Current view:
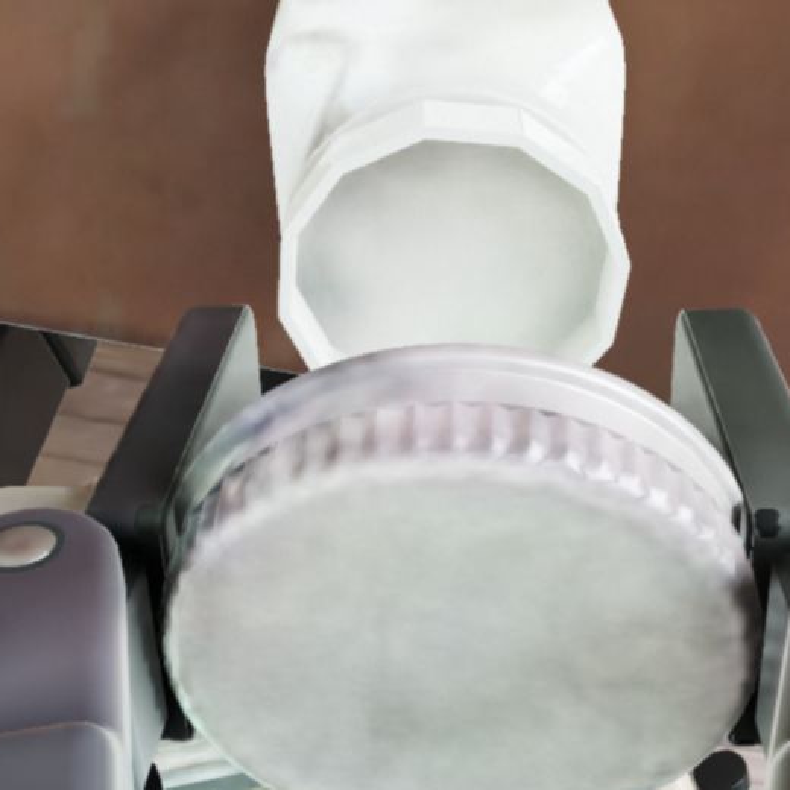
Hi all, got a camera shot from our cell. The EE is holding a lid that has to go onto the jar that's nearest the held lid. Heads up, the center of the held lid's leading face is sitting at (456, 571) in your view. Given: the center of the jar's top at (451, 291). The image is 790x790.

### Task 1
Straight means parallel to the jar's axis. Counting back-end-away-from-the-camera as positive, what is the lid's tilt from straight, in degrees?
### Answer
3.7 degrees
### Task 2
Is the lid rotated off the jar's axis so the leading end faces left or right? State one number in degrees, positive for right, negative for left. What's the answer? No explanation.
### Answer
1.4
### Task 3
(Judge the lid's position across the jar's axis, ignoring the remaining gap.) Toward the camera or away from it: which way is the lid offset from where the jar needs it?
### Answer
Toward
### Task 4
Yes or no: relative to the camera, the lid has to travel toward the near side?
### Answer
No
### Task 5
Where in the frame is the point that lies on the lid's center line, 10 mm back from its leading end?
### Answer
(457, 675)
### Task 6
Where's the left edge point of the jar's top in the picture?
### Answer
(276, 299)
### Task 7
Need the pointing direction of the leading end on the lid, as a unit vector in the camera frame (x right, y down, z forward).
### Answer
[0.04, -0.66, 0.75]
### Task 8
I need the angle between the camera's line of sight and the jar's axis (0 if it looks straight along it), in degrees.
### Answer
30.7 degrees
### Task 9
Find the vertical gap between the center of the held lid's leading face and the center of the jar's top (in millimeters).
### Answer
48.1 mm
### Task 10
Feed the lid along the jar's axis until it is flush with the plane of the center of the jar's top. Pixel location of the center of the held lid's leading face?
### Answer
(445, 261)
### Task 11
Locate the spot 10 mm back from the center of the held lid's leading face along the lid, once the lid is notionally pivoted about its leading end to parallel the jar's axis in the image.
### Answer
(460, 669)
